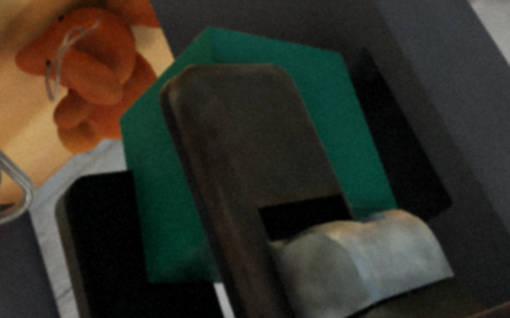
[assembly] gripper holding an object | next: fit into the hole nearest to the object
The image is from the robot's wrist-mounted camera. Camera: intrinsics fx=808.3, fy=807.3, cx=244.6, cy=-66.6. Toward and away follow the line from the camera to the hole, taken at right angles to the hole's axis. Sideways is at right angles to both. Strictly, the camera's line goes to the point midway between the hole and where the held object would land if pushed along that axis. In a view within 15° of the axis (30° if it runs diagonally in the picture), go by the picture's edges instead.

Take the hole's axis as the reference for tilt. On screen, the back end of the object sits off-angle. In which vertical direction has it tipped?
Up
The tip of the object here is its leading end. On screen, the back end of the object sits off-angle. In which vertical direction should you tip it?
Down
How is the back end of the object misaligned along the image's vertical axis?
Tilted up
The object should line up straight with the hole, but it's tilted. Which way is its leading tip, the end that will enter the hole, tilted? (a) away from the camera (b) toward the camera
b
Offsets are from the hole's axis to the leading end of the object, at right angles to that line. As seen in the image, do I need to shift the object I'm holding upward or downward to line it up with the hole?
downward
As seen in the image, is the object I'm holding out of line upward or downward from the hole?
upward
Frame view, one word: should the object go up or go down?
down
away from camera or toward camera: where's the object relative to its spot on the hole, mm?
away from camera, 0.6 mm
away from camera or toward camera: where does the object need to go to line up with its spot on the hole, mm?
toward camera, 0.6 mm
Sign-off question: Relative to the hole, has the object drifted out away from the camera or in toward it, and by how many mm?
Out away from the camera, 0.6 mm
